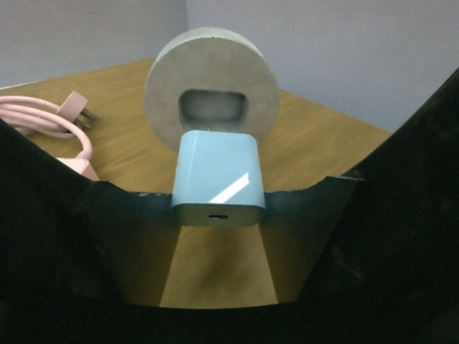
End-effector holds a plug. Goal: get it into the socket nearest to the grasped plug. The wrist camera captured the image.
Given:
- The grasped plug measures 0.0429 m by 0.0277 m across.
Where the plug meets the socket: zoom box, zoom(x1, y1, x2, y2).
zoom(90, 70, 280, 260)
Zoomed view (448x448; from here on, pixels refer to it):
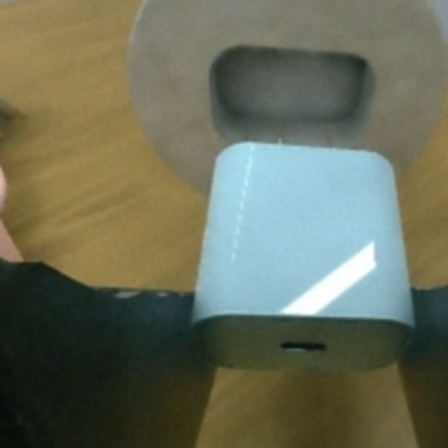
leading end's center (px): (304, 141)
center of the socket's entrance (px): (293, 103)
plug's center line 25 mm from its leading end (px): (304, 214)
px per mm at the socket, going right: 3.4
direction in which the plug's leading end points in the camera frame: [-0.03, -0.82, 0.57]
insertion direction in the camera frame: [-0.09, -0.71, 0.70]
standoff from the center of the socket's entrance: 19.6 mm
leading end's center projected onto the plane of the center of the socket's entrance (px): (300, 105)
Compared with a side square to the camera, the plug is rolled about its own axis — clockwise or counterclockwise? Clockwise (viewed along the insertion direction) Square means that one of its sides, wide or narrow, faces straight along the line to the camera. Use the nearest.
clockwise
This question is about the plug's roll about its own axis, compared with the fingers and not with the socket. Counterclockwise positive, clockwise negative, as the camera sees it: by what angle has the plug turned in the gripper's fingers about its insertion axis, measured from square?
-6°
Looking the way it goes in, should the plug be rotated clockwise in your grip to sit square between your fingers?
No
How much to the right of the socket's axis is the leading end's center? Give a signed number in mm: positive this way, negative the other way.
2.2
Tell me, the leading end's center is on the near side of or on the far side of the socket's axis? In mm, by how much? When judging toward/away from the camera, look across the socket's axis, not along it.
0.6 mm to the far side
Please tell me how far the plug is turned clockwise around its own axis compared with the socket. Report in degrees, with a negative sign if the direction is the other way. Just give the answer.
0
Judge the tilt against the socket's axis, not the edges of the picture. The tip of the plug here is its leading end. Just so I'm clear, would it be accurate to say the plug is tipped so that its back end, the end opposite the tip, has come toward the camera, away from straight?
No
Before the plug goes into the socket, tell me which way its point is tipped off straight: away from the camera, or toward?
Toward
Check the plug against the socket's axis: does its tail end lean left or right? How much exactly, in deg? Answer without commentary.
4° left
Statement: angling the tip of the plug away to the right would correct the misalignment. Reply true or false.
false
